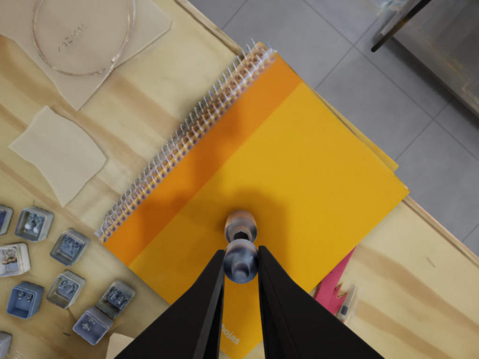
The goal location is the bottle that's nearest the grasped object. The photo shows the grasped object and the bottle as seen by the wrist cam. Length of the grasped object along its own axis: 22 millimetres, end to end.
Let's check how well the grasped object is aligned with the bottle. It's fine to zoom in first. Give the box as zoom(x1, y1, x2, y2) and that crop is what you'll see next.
zoom(200, 190, 300, 290)
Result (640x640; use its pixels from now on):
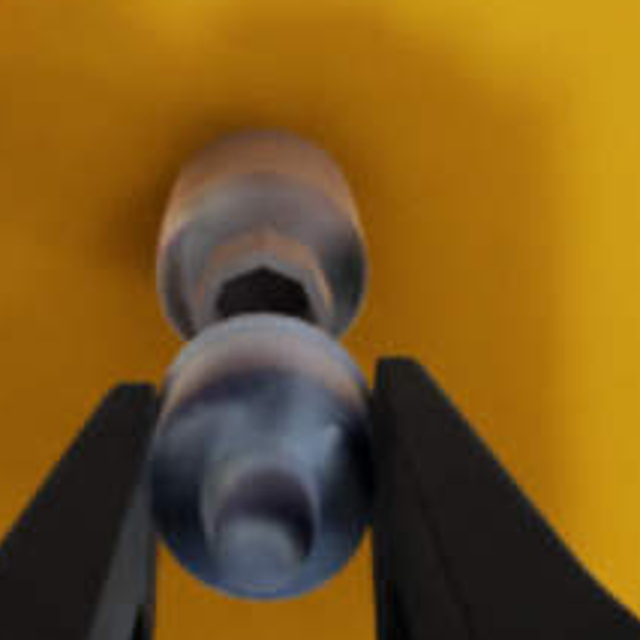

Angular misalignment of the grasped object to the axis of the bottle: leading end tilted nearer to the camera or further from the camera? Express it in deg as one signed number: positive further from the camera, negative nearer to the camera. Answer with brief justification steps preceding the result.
Leading end at (266, 424)
20 mm back along its center line: (263, 535)
If it were straight, that would be at (265, 550)
The difference has a component of 15.0 px nearer to the camera
At about 15.86 px/mm, that's 15.0 / 15.86 = 0.9 mm
Its back end leans asin(0.9 / 20) = 3° that way, so its leading end points further from the camera
Answer: 3

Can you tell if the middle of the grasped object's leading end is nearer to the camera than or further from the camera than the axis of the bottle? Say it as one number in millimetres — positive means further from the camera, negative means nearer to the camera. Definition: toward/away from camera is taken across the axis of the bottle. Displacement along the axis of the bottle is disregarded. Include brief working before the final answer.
Leading end at (266, 424), bottle at (262, 319)
Gap along the axis ≈ 23.7 mm
Pushed straight on, it lands at (267, 323)
Its miss has a component of 4.0 px further from the camera
Scale that way ≈ 10.78 px/mm
Offset = 4.0 / 10.78 = 0.4 mm
Answer: 0.4

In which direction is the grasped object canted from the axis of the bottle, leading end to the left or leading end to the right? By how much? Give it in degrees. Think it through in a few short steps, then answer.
Leading end at (266, 424)
20 mm back along its center line: (263, 535)
If it were straight, that would be at (265, 550)
The difference has a component of 3.0 px to the left
At about 16.34 px/mm, that's 3.0 / 16.34 = 0.2 mm
Its back end leans asin(0.2 / 20) = 1° that way, so its leading end points to the right
Answer: 1 degree right

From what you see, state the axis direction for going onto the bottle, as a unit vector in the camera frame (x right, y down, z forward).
[0.01, -0.05, 1.00]

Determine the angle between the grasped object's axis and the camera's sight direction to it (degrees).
19

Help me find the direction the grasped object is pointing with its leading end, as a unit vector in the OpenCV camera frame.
[0.02, -0.01, 1.00]

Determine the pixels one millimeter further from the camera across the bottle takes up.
10.8

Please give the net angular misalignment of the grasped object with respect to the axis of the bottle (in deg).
3
